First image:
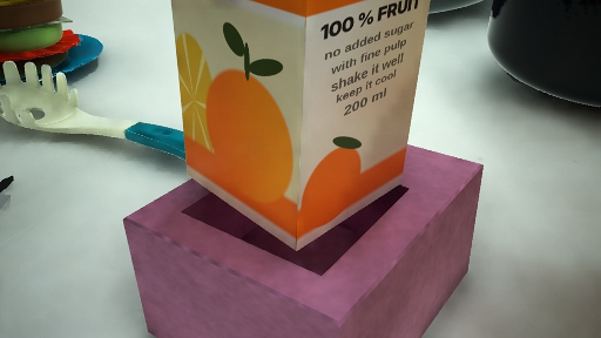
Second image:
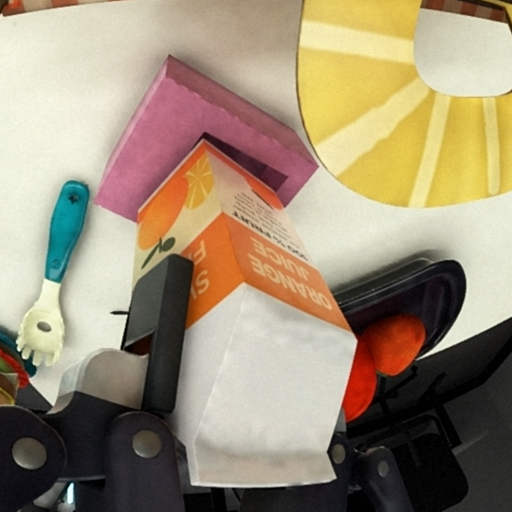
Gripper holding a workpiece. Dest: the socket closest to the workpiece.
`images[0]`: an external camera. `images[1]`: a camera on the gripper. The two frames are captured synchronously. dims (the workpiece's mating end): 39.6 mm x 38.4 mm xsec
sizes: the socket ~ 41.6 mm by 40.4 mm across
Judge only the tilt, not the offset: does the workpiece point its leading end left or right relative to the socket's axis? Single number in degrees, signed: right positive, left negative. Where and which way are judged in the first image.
-3.6
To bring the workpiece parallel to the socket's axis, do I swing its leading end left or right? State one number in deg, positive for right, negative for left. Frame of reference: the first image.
3.6
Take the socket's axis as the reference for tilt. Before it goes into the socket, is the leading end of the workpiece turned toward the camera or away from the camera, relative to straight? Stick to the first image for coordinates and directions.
away
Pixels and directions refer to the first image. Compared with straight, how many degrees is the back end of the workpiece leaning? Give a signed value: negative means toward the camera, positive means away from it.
-3.2°
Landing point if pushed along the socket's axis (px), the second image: (206, 196)
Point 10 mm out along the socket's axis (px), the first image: (296, 163)
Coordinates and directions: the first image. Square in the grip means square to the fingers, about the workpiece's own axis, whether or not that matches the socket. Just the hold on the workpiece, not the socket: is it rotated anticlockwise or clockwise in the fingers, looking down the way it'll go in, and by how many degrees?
Clockwise, 6.3°
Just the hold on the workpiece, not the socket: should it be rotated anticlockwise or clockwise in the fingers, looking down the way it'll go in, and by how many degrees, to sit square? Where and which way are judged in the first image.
Anticlockwise, 6.3°
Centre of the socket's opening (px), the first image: (298, 199)
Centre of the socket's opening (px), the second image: (218, 194)
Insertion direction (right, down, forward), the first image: [0.03, 0.87, 0.49]
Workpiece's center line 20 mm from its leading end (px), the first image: (297, 106)
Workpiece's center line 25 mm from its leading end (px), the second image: (216, 238)
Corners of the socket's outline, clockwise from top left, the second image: (203, 129), (288, 176), (231, 245), (150, 210)
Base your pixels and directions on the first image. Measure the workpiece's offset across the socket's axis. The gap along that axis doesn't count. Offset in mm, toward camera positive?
-5.0 mm
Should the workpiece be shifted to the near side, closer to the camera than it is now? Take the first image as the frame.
Yes
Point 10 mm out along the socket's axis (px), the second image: (221, 208)
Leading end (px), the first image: (295, 178)
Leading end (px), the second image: (207, 200)
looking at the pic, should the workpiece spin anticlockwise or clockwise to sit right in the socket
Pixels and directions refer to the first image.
anticlockwise
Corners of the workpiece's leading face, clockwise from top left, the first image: (185, 175), (294, 126), (404, 182), (295, 251)
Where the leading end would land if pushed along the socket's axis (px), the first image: (295, 189)
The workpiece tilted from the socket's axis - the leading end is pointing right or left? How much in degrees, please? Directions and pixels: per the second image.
3.3 deg left
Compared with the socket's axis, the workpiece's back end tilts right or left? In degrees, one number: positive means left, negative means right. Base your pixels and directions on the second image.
-3.3
